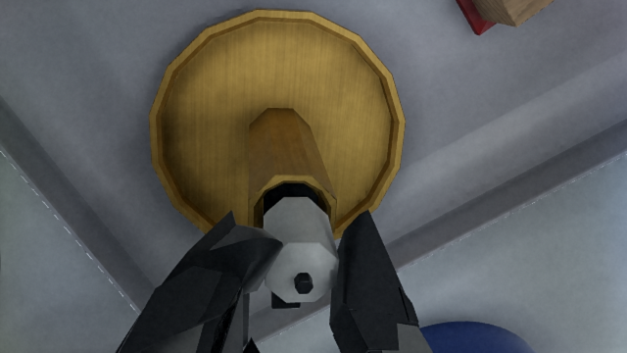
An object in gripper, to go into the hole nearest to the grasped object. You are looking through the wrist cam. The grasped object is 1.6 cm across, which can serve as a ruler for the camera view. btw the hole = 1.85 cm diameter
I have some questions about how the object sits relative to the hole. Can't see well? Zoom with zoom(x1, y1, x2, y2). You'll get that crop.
zoom(210, 170, 370, 330)
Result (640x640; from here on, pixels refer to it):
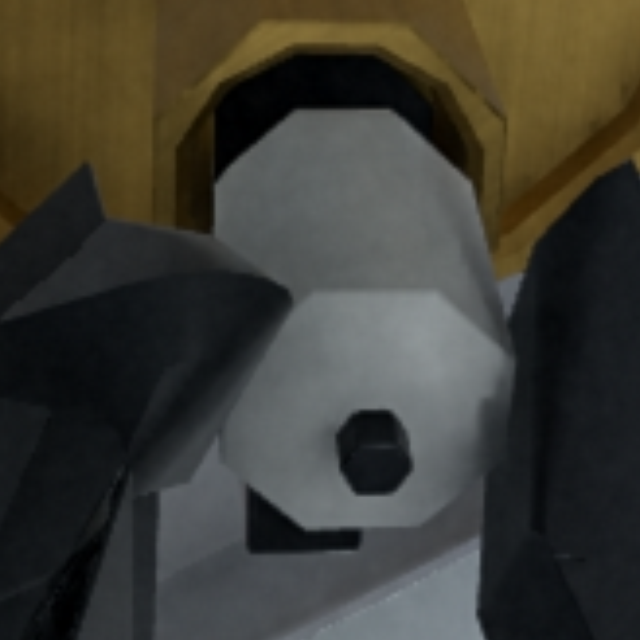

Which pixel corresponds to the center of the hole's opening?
(329, 187)

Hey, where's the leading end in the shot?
(338, 204)

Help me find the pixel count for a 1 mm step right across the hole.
15.3

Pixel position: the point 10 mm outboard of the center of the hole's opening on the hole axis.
(341, 258)

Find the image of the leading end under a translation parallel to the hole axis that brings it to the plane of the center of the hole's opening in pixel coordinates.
(334, 185)

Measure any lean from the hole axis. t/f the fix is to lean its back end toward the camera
true

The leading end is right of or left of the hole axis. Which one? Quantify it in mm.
0 mm
